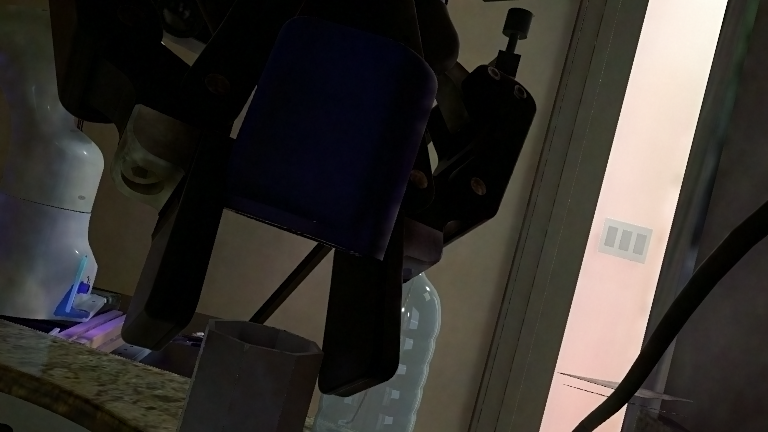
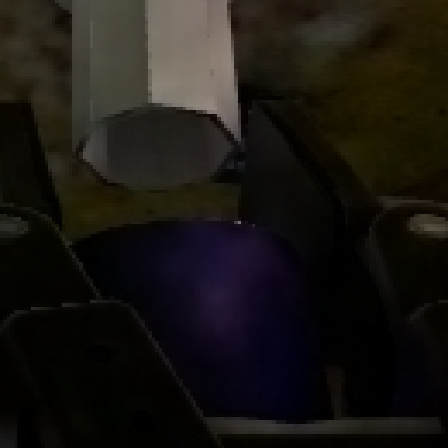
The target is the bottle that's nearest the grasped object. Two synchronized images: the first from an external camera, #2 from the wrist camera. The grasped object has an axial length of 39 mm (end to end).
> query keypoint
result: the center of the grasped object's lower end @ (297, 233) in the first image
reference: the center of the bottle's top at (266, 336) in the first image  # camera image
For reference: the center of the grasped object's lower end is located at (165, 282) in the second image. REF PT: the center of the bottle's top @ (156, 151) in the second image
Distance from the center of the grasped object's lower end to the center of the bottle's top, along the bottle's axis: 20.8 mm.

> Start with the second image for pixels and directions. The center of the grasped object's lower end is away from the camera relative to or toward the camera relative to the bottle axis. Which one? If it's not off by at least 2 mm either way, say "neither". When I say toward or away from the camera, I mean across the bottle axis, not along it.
neither

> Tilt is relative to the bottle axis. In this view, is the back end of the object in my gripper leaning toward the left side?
No

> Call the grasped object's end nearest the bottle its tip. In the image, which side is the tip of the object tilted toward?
Left
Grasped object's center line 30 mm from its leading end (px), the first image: (348, 94)
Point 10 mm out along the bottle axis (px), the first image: (280, 286)
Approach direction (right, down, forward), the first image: [-0.27, 0.96, -0.06]
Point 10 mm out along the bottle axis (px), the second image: (159, 211)
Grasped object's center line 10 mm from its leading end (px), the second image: (175, 352)
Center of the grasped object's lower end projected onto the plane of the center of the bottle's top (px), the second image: (159, 151)
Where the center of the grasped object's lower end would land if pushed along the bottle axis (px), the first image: (268, 336)

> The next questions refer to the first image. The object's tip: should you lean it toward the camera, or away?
away

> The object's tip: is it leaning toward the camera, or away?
toward
